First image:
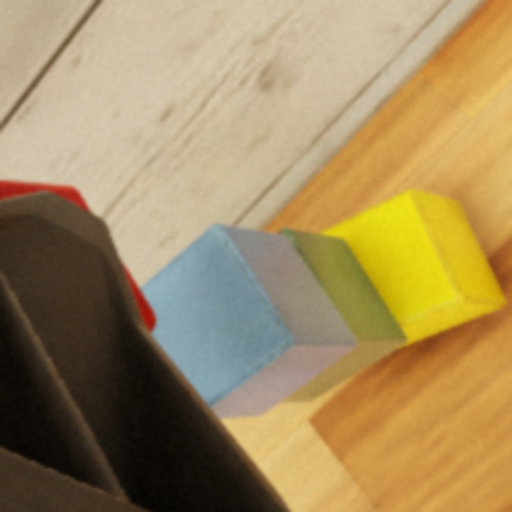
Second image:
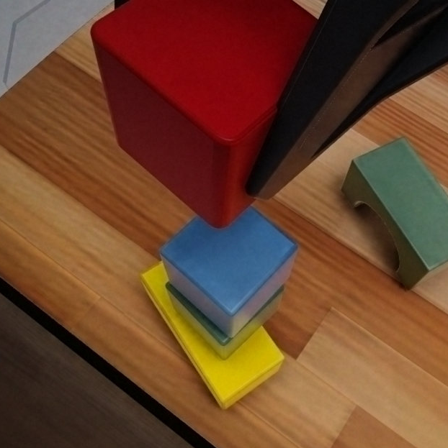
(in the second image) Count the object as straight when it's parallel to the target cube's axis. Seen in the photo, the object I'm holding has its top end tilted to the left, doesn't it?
No

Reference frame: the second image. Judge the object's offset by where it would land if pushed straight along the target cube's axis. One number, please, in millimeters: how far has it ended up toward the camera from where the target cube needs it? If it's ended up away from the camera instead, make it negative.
-4 mm

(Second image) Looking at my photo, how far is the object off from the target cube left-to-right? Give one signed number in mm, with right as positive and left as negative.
-2 mm
